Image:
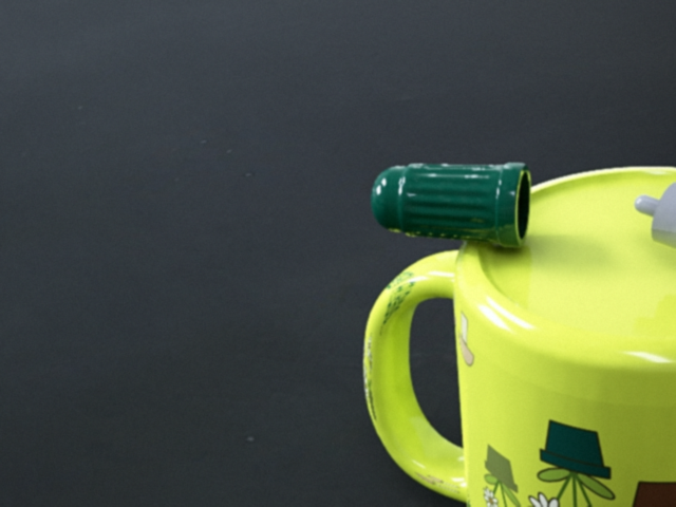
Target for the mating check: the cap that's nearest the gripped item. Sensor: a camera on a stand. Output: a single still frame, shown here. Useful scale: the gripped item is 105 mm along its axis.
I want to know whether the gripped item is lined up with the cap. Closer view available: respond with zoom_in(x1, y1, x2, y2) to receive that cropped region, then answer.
zoom_in(426, 80, 676, 330)
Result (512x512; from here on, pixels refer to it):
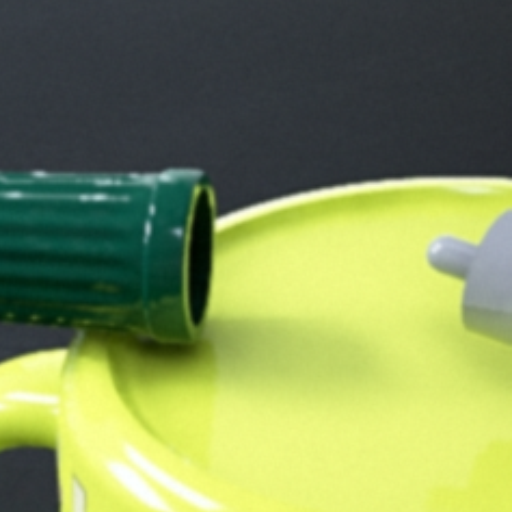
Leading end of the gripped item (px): (428, 248)
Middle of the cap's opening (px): (200, 257)
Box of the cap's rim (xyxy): [187, 188, 212, 326]
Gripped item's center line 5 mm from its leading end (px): (472, 263)
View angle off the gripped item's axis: 68 degrees
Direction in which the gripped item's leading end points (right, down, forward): [-0.77, -0.33, 0.54]
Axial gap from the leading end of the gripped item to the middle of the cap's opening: 24.6 mm
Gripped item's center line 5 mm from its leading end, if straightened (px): (478, 251)
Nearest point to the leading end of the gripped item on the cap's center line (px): (431, 269)
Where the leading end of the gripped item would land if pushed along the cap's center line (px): (193, 237)
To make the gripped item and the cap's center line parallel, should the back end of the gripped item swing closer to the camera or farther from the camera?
Farther
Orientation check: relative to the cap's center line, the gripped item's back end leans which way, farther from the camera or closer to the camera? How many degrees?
17 degrees closer
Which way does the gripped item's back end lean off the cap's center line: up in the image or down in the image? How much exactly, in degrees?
15 degrees down
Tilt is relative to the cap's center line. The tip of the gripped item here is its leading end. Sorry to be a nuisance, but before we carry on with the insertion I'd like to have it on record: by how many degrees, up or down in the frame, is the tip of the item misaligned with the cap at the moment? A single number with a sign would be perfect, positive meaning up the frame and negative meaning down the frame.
+15°
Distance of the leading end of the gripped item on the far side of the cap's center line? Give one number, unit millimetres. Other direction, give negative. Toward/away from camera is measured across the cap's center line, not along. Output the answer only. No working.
-4.5
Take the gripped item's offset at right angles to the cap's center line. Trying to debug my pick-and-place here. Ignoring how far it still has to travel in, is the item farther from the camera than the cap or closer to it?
Closer
